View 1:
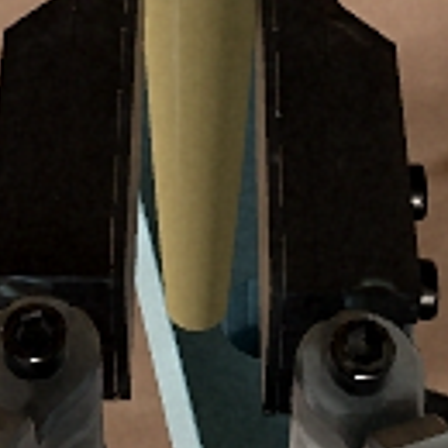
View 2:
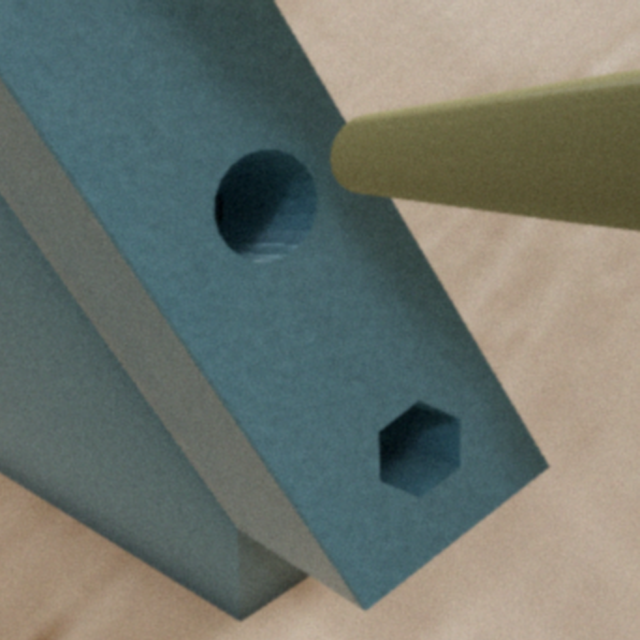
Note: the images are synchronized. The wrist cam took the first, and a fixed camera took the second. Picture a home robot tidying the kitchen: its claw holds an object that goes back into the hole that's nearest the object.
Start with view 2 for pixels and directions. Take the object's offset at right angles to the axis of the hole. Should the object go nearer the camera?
Yes
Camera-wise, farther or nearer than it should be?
Farther
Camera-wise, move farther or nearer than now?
Nearer
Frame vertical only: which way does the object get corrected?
Toward the bottom
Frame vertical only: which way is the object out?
Toward the top
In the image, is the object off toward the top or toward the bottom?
Top
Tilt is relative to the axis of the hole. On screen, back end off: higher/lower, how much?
Lower, 4°
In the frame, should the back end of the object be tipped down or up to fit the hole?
up
